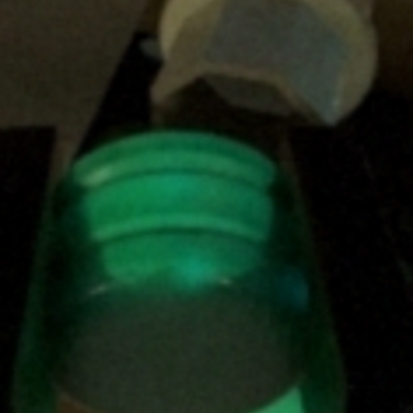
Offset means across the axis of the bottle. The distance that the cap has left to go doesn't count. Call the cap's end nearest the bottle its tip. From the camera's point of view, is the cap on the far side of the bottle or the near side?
The far side
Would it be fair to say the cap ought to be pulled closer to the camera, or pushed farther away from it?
pulled
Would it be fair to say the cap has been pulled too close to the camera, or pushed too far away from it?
pushed
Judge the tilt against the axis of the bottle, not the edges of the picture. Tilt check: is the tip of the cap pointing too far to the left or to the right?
left
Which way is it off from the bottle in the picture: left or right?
Left
